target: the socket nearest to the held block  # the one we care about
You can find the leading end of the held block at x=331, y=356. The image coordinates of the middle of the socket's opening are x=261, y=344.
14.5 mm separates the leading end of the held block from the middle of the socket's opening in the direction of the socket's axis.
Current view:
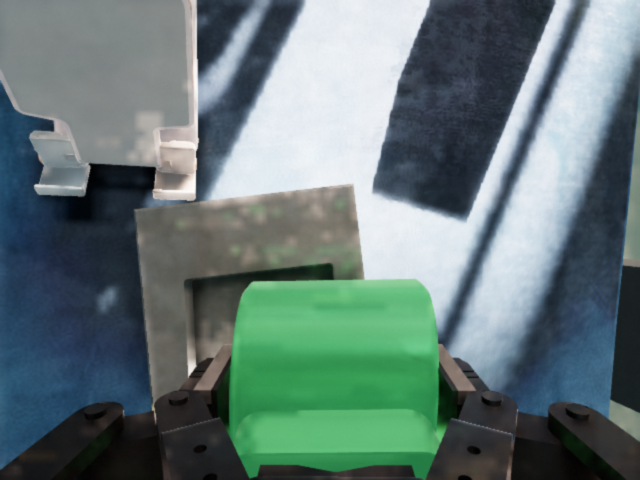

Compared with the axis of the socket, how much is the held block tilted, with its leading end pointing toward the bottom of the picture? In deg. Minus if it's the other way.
-9
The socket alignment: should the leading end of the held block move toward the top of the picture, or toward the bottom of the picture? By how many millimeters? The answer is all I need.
1.7 mm up
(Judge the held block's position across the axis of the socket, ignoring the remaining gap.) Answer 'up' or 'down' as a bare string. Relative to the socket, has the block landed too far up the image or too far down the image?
down
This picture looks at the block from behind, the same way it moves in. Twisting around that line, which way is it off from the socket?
Clockwise.
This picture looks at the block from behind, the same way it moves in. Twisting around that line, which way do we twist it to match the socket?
Counterclockwise.
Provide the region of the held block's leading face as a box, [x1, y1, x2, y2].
[243, 277, 417, 431]
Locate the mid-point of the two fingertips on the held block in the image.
x=332, y=369
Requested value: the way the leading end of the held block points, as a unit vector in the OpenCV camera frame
[0.01, -0.11, 0.99]
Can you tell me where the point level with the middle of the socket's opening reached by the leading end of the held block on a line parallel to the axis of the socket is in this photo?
x=331, y=348
